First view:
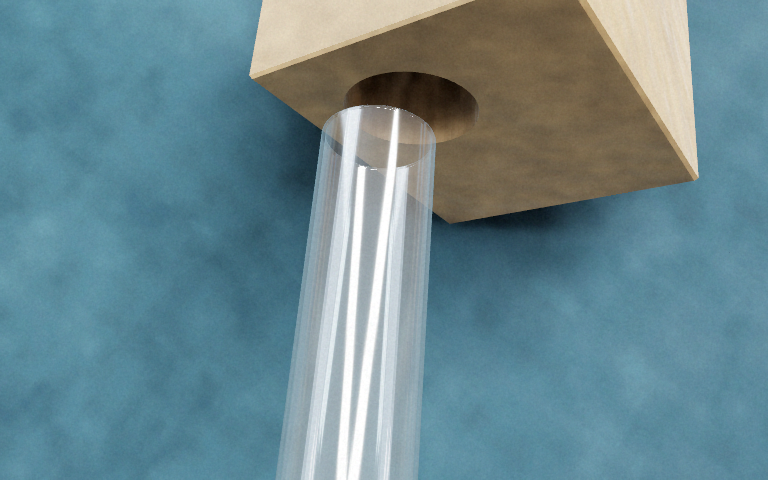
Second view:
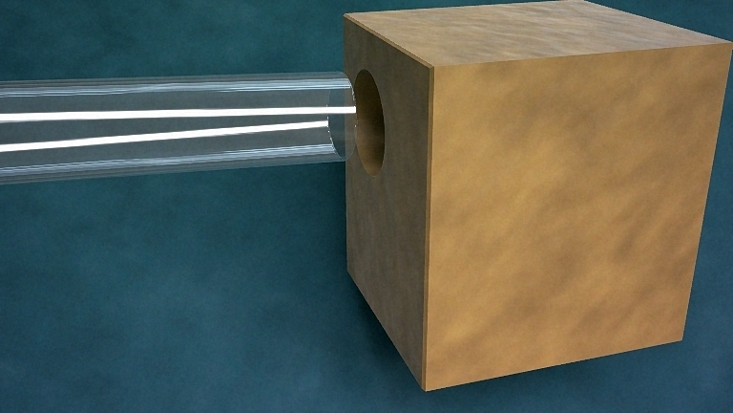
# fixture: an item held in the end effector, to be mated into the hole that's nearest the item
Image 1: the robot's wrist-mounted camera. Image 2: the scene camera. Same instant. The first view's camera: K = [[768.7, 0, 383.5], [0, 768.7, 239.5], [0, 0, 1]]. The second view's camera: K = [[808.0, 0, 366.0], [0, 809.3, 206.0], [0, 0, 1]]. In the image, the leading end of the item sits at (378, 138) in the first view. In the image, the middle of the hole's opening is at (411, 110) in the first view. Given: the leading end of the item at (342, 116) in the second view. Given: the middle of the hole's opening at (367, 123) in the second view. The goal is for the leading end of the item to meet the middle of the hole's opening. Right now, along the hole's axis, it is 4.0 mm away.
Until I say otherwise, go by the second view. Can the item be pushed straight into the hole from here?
Not yet. Swing the item's rear end 2° down in the image and 4° farther from the camera, pivoting on its leading end. Move the item 2.0 mm down in the image and 5.9 mm closer to the camera. Then push it straight in.
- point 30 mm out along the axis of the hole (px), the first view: (396, 275)
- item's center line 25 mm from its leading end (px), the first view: (366, 268)
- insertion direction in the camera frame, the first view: [0.09, -0.93, 0.37]
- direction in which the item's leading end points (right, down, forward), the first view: [0.07, -0.89, 0.45]
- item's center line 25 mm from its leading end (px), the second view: (231, 121)
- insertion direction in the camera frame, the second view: [0.95, -0.12, 0.27]
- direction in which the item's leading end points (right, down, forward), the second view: [0.93, -0.09, 0.35]
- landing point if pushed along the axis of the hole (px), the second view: (359, 114)
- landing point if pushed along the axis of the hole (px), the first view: (380, 118)
